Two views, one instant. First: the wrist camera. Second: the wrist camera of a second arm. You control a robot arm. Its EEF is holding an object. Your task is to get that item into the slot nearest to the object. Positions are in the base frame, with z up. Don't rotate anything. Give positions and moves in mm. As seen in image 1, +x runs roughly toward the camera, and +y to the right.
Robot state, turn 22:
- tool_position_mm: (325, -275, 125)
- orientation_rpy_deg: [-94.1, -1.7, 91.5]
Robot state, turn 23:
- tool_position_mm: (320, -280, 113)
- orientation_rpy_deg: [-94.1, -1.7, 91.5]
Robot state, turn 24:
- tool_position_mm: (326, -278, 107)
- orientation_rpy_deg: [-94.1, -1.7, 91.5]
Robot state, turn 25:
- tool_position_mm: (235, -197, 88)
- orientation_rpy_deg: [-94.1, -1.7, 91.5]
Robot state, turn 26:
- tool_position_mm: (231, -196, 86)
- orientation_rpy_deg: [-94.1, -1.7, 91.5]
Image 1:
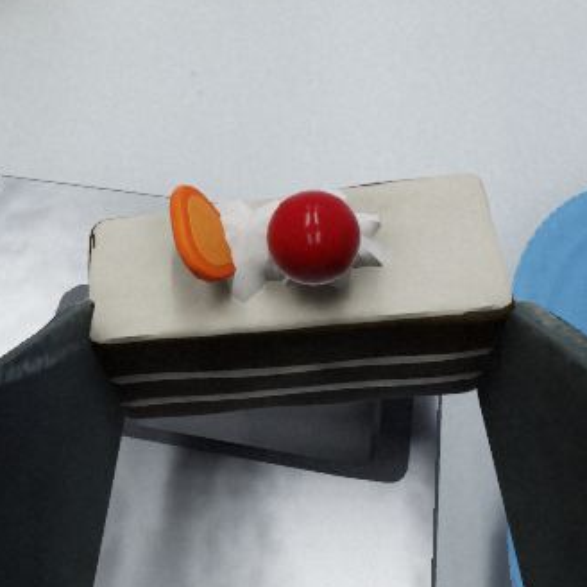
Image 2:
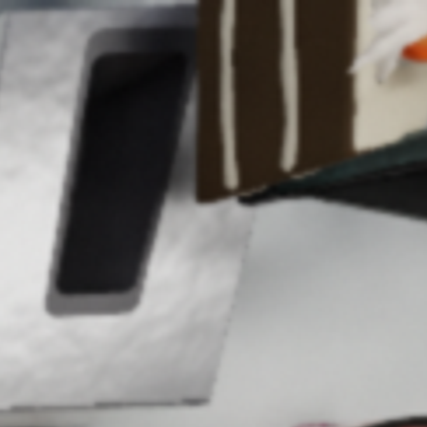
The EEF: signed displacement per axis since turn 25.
(-4, 1, -2)
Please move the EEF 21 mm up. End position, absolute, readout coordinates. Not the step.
(231, -196, 107)
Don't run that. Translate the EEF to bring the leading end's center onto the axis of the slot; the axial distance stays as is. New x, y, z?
(226, -211, 86)
